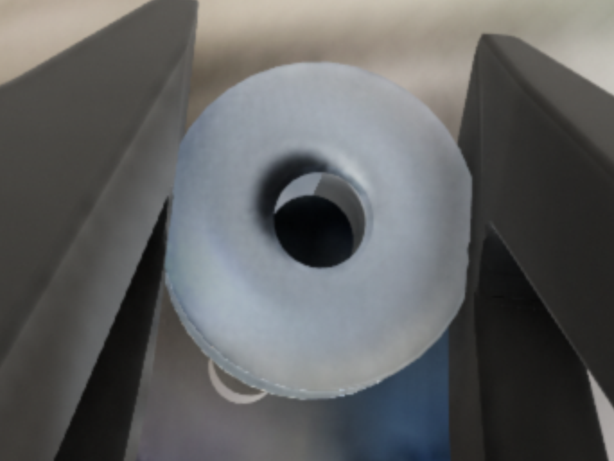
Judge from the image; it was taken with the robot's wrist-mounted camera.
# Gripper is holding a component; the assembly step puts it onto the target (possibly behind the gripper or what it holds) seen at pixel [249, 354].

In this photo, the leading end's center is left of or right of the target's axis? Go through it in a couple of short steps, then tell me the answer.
Leading end at (310, 239), target at (249, 354)
Gap along the axis ≈ 8.9 mm
Pushed straight on, it lands at (300, 256)
Its miss has a component of 50.2 px right
Scale that way ≈ 13.43 px/mm
Offset = 50.2 / 13.43 = 3.7 mm
So: Right
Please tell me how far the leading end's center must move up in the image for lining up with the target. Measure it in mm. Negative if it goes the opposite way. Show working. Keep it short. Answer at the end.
Leading end at (310, 239), target at (249, 354)
Gap along the axis ≈ 8.9 mm
Pushed straight on, it lands at (300, 256)
Its miss has a component of 98.5 px up in the image
Scale that way ≈ 14.12 px/mm
Offset = 98.5 / 14.12 = 7.0 mm
So: -7.0
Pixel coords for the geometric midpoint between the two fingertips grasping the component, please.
(326, 95)
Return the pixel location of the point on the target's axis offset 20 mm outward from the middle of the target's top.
(264, 329)
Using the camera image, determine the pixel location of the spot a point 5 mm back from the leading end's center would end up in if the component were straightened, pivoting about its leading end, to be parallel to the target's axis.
(316, 228)
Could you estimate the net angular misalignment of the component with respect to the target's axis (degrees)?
0
